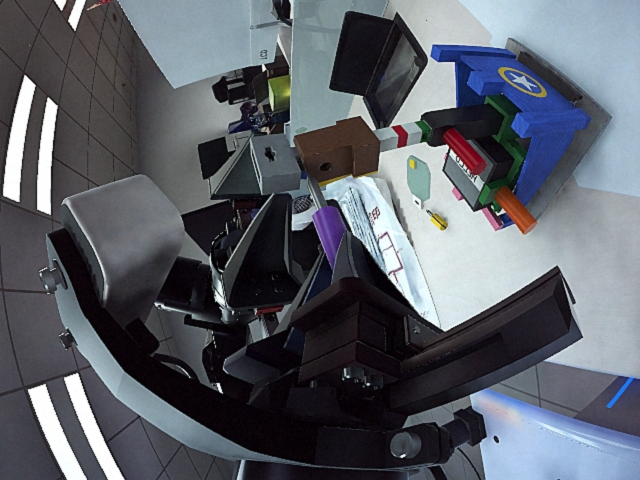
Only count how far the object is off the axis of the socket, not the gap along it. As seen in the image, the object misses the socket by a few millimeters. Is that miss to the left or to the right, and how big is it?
To the left, 12.0 mm

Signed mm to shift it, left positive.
-12.0 mm

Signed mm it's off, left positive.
12.0 mm

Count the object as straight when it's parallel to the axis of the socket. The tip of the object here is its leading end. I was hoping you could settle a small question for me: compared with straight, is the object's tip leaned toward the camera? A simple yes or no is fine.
Yes

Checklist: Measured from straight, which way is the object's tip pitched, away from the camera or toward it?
The tip is pitched 4° toward the camera.

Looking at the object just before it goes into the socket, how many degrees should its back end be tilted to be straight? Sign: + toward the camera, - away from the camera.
+4°
